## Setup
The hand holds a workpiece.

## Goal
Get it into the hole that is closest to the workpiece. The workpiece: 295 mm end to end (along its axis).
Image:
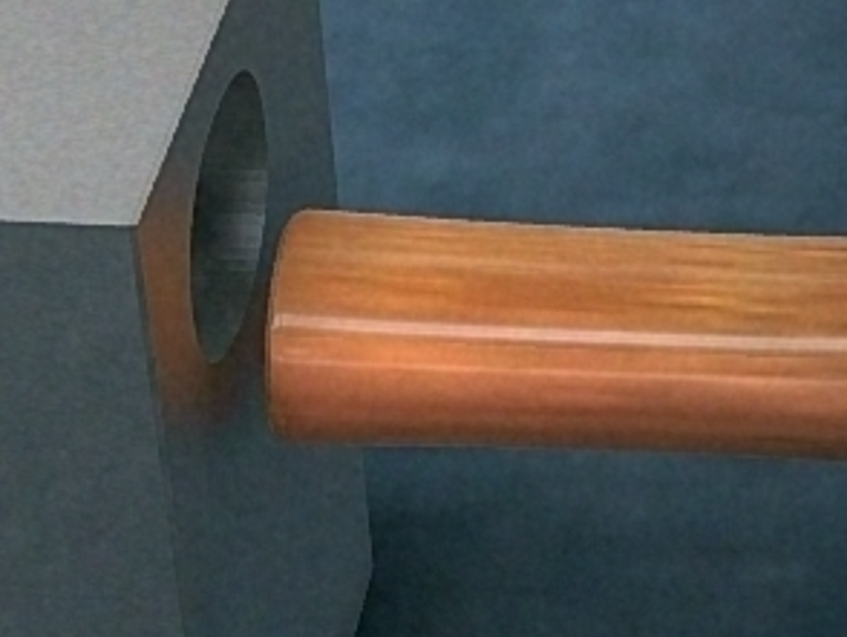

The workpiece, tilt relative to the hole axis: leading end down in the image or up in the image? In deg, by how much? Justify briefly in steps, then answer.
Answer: Leading end at (279,326)
30 mm back along its center line: (580,336)
If it were straight, that would be at (578,341)
The difference has a component of 4.5 px up in the image
At about 10.12 px/mm, that's 4.5 / 10.12 = 0.4 mm
Its tail end leans asin(0.4 / 30) = 1° that way, so its leading end points down in the image
Answer: 1° down
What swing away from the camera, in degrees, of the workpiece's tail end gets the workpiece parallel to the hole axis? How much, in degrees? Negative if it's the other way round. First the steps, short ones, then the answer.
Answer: If it were straight, the workpiece would be seen about 78° from end-on
It's seen about 83° from end-on
Its tail end leans 83 - 78 = 5° farther from the camera, so its leading end points closer to the camera
Answer: -5
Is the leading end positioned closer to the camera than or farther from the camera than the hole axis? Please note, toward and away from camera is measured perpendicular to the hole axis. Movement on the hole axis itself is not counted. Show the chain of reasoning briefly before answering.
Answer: Leading end at (279,326), hole at (230,215)
Gap along the axis ≈ 3.6 mm
Pushed straight in, it lands at (244,324)
Its miss has a component of 19.5 px farther from the camera
Scale that way ≈ 2.23 px/mm
Offset = 19.5 / 2.23 = 8.7 mm
Answer: farther
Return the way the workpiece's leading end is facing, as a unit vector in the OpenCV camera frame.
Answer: [-0.98, -0.03, 0.21]
